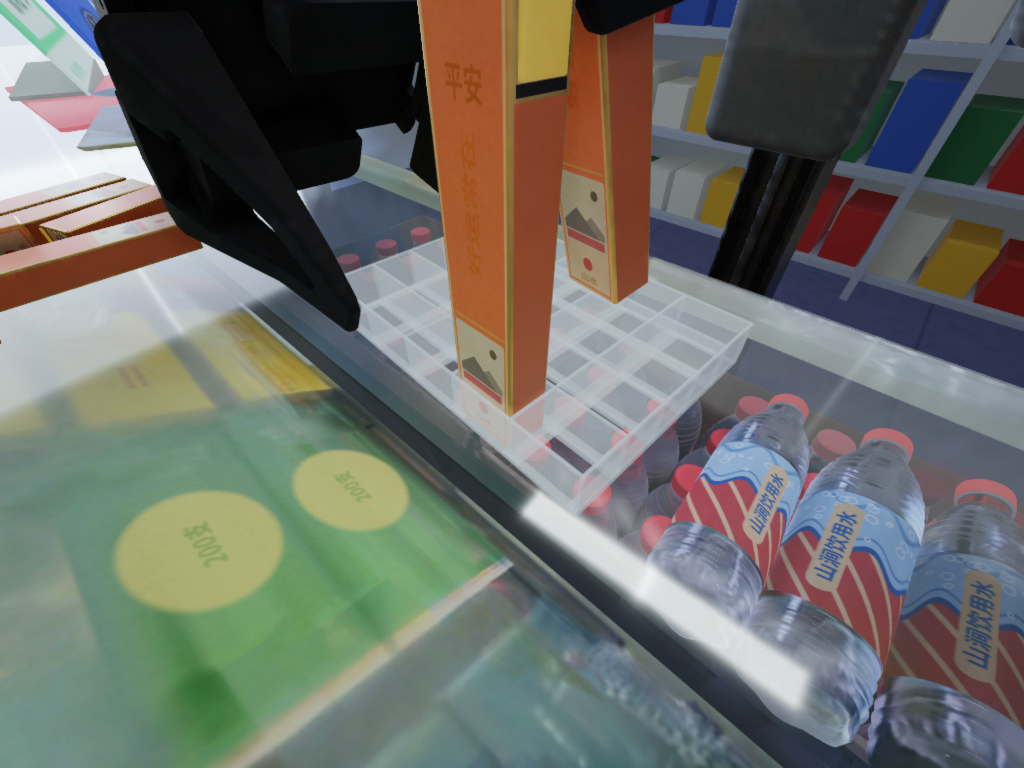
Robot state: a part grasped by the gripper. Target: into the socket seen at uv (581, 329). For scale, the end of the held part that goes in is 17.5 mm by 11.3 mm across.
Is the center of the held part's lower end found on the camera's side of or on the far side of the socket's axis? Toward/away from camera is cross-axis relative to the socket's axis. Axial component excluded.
Far side
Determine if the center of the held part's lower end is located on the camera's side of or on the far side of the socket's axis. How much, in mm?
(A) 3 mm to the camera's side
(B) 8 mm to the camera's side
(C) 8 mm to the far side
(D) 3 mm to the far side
C
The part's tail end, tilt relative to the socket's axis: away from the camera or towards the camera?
Towards
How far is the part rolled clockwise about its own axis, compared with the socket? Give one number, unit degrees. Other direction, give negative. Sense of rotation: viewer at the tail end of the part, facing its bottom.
9
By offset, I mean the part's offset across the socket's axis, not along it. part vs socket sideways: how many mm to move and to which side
5 mm, left
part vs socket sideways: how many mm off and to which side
5 mm, right
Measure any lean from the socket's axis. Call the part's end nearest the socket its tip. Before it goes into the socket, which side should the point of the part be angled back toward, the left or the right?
It should be angled back toward the left.
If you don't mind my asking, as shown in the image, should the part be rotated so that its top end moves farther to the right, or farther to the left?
Its top end should move 11° farther to the right.
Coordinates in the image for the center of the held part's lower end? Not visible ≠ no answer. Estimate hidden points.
(607, 280)
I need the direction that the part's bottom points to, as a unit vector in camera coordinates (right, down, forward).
[0.21, 0.64, 0.74]
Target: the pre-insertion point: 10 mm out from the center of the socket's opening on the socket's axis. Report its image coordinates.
(586, 295)
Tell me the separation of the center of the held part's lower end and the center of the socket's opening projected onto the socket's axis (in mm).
10 mm
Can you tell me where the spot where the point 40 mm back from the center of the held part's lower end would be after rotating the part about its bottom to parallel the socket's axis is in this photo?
(638, 93)
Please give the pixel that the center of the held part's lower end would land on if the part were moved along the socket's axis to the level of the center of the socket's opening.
(601, 314)
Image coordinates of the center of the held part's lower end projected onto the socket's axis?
(586, 295)
